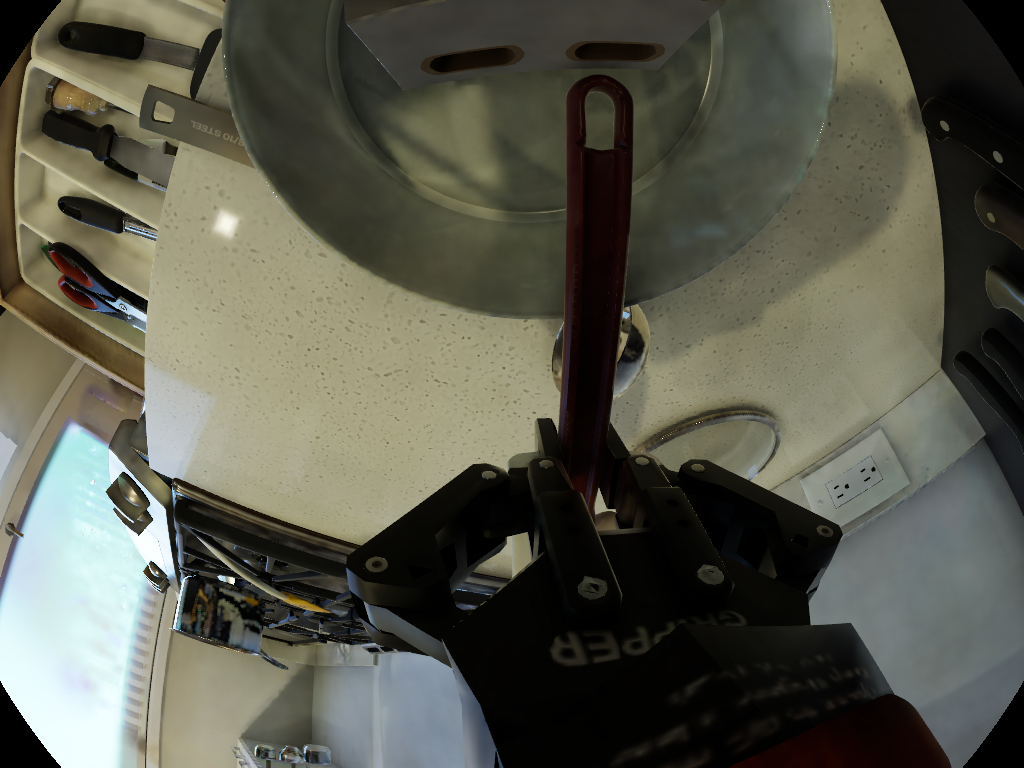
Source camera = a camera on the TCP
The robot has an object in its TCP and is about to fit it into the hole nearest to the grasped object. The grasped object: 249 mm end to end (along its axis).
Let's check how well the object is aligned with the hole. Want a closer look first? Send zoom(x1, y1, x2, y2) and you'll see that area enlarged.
zoom(420, 0, 770, 350)
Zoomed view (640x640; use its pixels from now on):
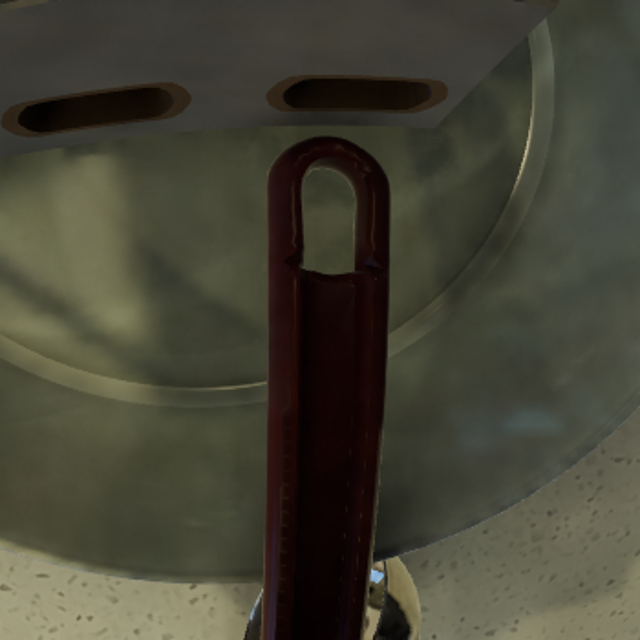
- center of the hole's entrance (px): (358, 94)
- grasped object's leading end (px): (328, 137)
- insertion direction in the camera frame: [-0.12, -0.93, -0.36]
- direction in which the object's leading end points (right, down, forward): [0.00, -0.90, -0.43]
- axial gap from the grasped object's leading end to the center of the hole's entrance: 3.0 mm
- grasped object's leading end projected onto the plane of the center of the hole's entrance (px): (326, 121)
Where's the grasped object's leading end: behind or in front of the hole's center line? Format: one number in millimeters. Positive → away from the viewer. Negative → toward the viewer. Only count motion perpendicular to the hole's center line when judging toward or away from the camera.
10.5
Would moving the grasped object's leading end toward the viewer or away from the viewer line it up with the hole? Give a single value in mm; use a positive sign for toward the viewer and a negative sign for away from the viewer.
10.5
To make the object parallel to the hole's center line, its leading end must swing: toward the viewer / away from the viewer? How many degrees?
away, 3°
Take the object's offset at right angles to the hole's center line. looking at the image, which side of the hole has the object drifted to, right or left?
left
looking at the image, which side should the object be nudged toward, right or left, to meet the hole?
right
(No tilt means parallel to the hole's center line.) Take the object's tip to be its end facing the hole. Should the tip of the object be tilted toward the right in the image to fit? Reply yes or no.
no
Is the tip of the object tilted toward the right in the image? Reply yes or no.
yes
